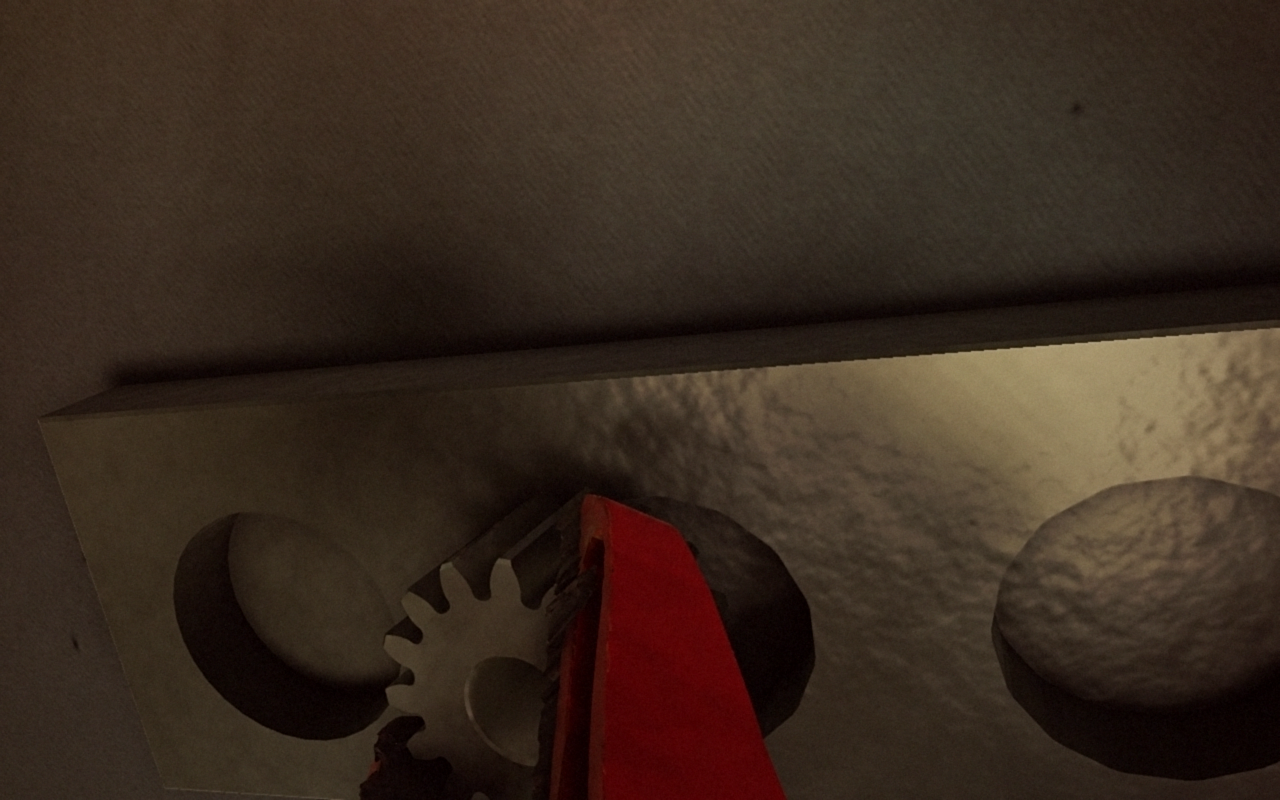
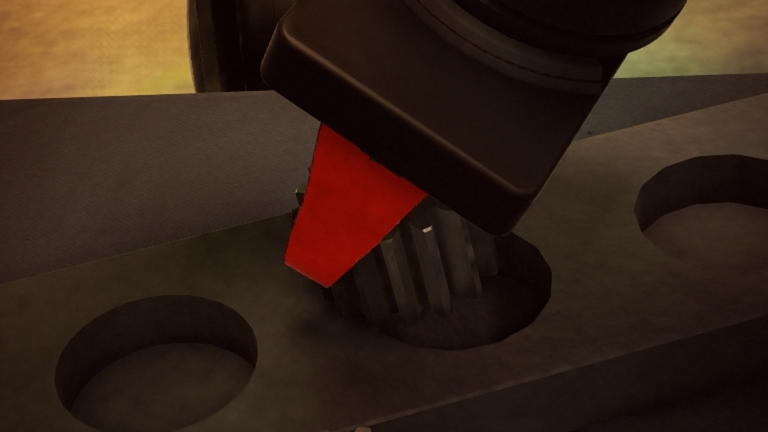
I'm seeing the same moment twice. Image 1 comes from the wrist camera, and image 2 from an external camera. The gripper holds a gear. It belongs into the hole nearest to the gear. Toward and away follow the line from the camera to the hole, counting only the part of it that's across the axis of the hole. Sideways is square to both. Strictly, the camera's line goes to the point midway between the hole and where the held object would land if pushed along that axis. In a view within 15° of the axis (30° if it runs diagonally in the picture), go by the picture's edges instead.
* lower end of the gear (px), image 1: [601, 618]
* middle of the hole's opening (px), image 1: [666, 632]
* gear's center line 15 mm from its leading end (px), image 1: [554, 670]
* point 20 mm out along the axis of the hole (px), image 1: [629, 710]
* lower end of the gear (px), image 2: [410, 266]
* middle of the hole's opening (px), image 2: [453, 283]
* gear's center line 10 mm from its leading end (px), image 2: [402, 232]
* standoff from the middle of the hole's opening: 4 mm
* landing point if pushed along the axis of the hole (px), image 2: [412, 279]
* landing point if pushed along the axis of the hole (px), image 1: [609, 604]
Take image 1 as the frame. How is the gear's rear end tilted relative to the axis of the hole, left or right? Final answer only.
left
